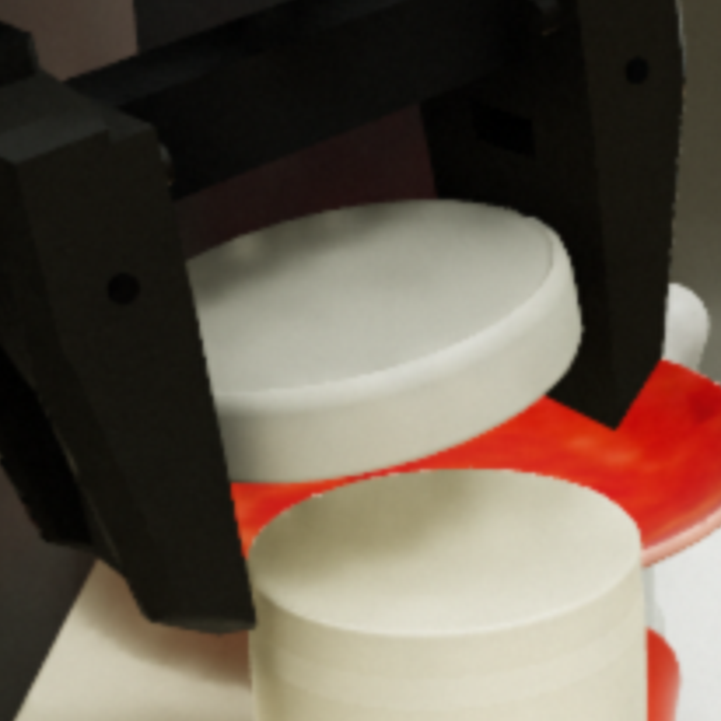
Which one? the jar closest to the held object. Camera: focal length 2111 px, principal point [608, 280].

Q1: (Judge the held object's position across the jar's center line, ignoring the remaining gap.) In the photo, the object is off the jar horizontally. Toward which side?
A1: The left side

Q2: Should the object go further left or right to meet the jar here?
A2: right

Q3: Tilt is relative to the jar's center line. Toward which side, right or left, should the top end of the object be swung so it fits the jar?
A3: right

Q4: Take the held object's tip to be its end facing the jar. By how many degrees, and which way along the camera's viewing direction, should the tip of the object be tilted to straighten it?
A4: 6° toward the camera

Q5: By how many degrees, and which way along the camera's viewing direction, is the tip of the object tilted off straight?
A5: 6° away from the camera

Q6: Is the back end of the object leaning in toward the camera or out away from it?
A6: toward

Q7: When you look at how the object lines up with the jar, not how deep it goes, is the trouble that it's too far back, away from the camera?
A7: Yes

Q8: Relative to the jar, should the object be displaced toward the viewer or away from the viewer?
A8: Toward the viewer
